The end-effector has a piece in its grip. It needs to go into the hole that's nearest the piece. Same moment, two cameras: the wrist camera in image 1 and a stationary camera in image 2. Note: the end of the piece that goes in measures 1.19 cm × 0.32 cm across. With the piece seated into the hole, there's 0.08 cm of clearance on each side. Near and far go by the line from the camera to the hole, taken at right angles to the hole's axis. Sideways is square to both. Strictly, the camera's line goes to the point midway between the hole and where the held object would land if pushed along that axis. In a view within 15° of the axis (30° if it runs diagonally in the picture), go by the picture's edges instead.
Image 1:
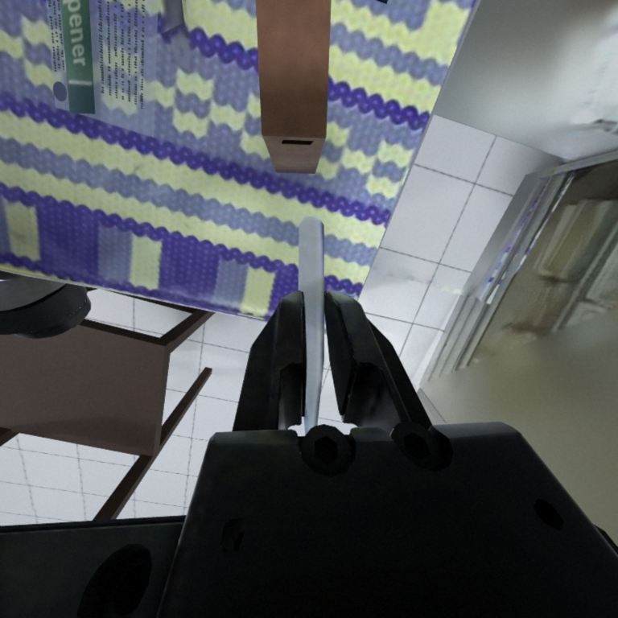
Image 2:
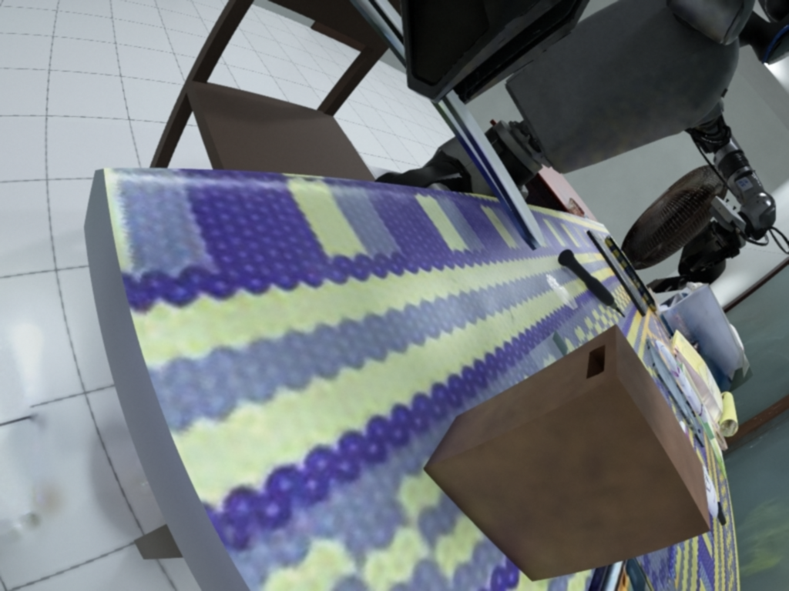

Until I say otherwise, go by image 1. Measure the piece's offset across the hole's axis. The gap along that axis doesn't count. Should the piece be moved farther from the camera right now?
Yes
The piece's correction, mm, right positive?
-6 mm
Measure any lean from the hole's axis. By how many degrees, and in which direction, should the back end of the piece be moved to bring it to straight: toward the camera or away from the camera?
10°, away from the camera
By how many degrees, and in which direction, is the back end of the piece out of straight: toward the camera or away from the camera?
10°, toward the camera
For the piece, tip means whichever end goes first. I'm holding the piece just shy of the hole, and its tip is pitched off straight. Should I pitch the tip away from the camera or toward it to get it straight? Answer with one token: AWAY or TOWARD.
TOWARD
